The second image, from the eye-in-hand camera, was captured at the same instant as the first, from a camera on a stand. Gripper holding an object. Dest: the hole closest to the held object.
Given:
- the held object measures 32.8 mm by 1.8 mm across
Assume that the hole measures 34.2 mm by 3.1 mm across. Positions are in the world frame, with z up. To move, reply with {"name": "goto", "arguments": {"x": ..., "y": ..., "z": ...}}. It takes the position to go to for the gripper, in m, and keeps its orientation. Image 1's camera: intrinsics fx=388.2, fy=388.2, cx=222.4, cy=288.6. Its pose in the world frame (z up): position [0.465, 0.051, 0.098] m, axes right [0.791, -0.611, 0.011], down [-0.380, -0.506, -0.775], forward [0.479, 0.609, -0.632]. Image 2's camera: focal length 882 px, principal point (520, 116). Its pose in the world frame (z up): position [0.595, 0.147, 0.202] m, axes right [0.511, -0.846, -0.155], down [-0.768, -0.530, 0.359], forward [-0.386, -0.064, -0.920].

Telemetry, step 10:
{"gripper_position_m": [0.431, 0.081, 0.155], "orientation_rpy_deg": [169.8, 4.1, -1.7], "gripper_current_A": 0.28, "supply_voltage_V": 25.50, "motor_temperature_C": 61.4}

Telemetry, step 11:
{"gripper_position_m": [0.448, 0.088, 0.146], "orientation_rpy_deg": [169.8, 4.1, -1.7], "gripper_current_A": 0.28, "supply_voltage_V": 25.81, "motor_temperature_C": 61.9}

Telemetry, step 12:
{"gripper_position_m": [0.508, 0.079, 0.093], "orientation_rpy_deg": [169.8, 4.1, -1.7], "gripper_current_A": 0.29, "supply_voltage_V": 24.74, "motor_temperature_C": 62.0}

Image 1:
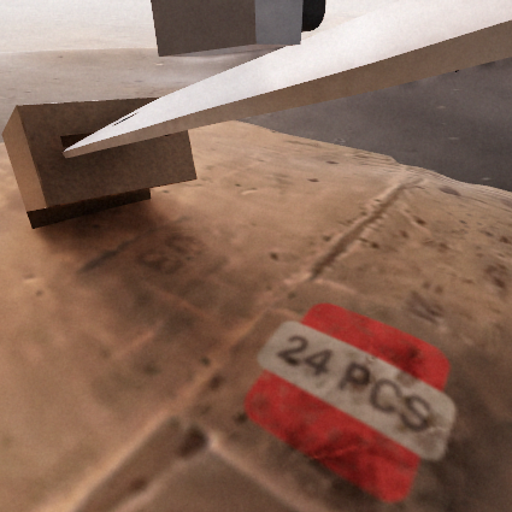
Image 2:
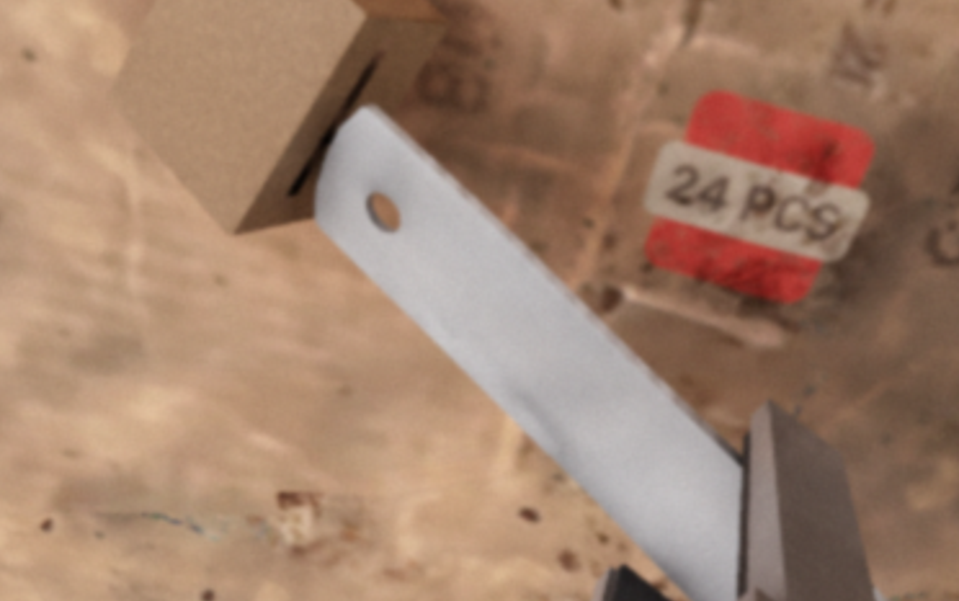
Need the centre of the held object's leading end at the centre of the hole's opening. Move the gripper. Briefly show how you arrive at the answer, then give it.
Now at [0.508, 0.079, 0.093]
Move by [0.003, 0.002, -0.003]
x: 0.508 + 0.003 = 0.511
y: 0.079 + 0.002 = 0.081
z: 0.093 - 0.003 = 0.090
=> {"name": "goto", "arguments": {"x": 0.511, "y": 0.081, "z": 0.090}}
